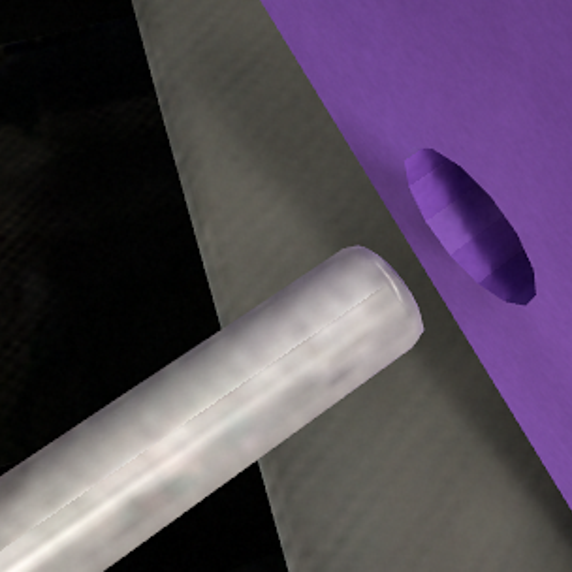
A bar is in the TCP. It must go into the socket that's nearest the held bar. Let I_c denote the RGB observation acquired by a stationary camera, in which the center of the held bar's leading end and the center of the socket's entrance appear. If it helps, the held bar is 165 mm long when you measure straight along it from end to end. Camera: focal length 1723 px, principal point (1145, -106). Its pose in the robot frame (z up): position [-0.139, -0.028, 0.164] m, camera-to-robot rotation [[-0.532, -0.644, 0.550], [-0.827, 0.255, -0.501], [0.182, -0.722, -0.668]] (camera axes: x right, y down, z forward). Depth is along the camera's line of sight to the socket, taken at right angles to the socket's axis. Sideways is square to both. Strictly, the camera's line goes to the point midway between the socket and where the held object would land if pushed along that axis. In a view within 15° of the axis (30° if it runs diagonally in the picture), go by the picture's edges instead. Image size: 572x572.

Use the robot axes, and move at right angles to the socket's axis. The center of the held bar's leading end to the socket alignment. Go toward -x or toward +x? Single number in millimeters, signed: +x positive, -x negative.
-1.3
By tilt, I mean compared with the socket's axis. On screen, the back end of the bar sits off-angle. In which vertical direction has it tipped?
Up
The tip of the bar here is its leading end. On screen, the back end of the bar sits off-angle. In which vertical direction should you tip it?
Down
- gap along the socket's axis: 6.0 mm
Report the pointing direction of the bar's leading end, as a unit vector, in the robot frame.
[0.32, -0.95, 0.02]
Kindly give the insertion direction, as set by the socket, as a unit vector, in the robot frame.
[0.37, -0.93, 0.00]
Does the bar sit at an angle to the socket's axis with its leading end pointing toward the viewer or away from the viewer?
toward
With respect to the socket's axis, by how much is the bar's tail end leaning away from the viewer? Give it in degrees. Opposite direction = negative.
3
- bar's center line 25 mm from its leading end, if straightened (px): (72, 522)
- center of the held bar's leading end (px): (394, 286)
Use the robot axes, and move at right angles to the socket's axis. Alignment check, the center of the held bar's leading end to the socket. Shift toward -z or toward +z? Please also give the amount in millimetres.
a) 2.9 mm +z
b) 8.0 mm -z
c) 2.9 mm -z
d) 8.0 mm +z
a
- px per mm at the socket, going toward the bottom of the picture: 13.0
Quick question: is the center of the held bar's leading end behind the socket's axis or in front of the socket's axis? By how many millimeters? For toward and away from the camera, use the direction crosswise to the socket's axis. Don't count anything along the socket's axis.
behind, 3.2 mm
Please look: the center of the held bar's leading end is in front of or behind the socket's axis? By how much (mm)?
behind, 3.2 mm
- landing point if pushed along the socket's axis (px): (460, 238)
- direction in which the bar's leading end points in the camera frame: [0.62, -0.46, 0.63]
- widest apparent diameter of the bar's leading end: 118 px
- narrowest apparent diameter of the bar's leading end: 31 px
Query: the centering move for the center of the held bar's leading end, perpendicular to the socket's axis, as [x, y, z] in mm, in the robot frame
[-1.3, -0.5, 2.9]
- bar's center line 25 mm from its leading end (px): (62, 513)
